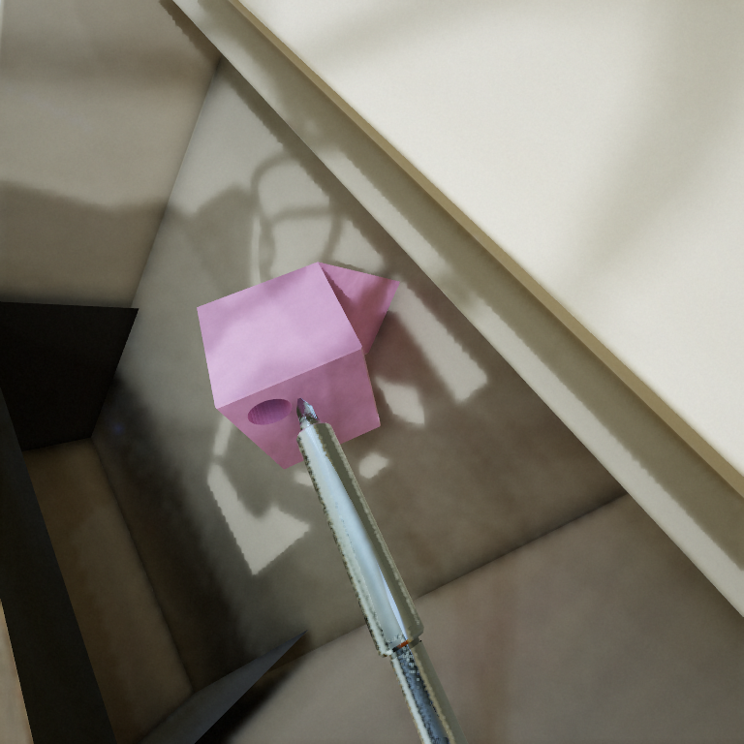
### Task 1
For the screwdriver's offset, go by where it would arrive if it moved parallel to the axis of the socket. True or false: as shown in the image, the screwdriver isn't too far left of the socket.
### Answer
True
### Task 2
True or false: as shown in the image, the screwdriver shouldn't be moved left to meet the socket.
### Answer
False
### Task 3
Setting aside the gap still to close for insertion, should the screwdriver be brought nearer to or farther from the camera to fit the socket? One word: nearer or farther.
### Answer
farther
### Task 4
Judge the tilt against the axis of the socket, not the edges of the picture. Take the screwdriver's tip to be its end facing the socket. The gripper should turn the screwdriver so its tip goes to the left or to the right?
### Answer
So the tip goes to the right.
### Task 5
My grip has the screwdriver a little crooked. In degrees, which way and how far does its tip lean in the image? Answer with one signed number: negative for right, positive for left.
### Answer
3°
